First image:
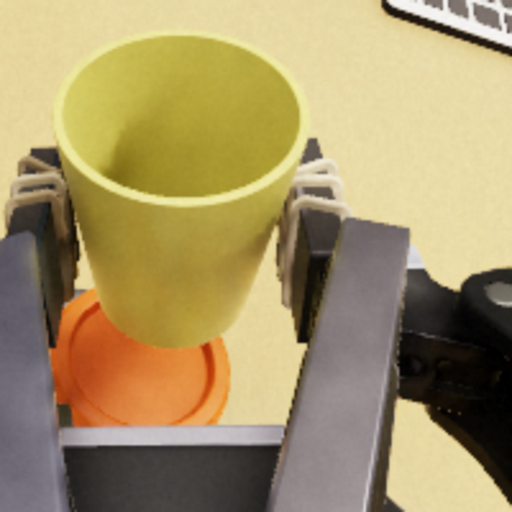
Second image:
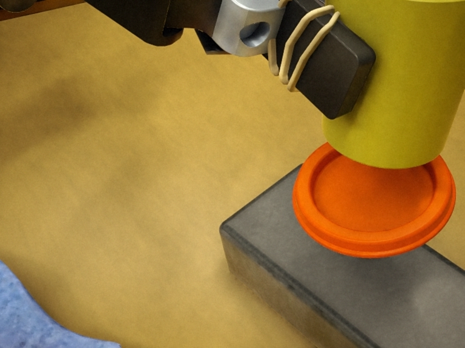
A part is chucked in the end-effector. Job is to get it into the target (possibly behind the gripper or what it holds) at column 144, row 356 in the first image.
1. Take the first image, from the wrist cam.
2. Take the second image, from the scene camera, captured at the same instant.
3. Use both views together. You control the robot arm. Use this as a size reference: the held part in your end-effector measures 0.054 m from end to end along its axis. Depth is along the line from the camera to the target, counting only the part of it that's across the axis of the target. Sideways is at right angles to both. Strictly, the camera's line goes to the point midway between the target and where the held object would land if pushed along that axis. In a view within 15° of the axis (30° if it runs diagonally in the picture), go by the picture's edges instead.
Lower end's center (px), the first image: (172, 284)
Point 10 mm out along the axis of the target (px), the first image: (153, 338)
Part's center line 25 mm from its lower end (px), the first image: (175, 216)
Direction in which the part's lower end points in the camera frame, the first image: [-0.01, 0.55, 0.84]
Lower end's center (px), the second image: (382, 133)
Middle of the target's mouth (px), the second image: (371, 182)
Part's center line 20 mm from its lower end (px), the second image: (393, 74)
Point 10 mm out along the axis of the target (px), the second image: (370, 160)
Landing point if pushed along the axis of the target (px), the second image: (385, 192)
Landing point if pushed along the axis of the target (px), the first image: (145, 337)

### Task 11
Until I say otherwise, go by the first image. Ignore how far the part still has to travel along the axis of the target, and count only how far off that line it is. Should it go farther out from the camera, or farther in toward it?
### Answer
Farther in toward the camera, 6 mm.

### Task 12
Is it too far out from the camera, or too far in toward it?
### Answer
Too far out from the camera, 6 mm.

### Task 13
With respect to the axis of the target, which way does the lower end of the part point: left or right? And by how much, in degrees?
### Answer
14 degrees right

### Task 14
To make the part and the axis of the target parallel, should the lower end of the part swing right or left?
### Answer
Left

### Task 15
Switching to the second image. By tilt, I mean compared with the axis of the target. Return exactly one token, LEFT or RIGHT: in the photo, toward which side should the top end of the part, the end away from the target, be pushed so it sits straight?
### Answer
LEFT
